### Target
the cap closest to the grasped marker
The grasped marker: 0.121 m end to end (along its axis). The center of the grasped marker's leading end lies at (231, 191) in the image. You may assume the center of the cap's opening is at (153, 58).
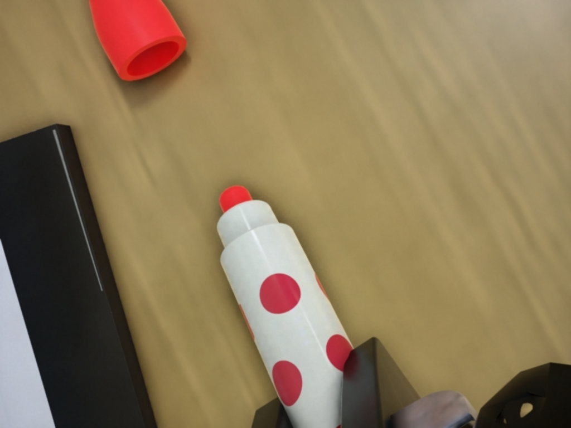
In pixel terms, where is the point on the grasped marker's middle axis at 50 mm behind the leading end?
(327, 396)
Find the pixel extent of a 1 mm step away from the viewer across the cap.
1.7
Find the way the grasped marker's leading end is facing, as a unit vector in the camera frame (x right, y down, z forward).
[-0.40, -0.78, 0.47]
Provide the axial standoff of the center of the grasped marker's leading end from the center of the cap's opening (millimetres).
35.7 mm
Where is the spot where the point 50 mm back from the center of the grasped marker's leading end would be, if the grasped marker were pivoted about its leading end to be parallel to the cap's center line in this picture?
(345, 387)
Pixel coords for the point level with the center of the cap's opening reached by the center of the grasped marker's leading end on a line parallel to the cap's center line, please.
(153, 58)
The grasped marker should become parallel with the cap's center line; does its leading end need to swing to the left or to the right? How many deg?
Left, 4°
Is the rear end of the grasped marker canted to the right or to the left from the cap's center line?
Left
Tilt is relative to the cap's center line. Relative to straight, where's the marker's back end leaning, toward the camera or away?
It's leaning toward the camera.
